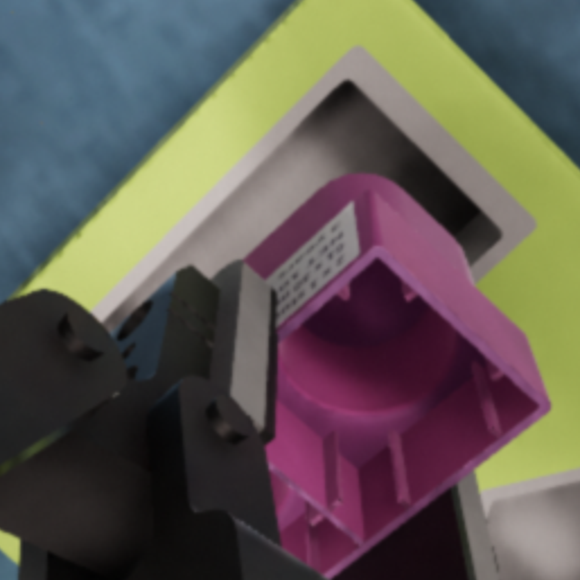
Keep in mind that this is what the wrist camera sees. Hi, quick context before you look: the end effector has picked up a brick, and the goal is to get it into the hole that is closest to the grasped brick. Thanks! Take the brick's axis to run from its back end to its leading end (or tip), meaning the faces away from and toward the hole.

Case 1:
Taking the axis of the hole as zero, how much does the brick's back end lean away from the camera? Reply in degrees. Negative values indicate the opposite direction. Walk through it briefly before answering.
If it were straight, the brick would be seen about 17° from end-on
It's seen about 28° from end-on
Its back end leans 28 - 17 = 11° farther from the camera, so its leading end points closer to the camera
=> 11
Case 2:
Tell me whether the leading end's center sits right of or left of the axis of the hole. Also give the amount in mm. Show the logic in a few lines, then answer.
Leading end at (283, 338), hole at (280, 297)
Gap along the axis ≈ 22.5 mm
Pushed straight in, it lands at (283, 299)
Its miss has a component of 3.1 px right
Scale that way ≈ 5.89 px/mm
Offset = 3.1 / 5.89 = 0.5 mm
=> right, 0.5 mm
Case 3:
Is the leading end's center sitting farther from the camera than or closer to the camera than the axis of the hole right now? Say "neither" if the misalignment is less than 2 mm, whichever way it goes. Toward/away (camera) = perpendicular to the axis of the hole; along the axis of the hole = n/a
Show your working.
Leading end at (283, 338), hole at (280, 297)
Gap along the axis ≈ 22.5 mm
Pushed straight in, it lands at (283, 299)
Its miss has a component of 2.3 px farther from the camera
Scale that way ≈ 5.67 px/mm
Offset = 2.3 / 5.67 = 0.4 mm
=> neither
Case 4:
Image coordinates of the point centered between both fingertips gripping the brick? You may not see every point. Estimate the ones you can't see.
(303, 429)
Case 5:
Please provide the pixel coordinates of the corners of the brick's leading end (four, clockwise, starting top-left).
(89, 400), (361, 148), (491, 272), (215, 503)
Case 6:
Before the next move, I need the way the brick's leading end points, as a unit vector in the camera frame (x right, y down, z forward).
[0.07, -0.43, 0.90]
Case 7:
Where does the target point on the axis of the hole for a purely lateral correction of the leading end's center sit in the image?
(279, 336)
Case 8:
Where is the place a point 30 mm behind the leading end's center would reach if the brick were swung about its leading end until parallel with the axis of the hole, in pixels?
(282, 405)
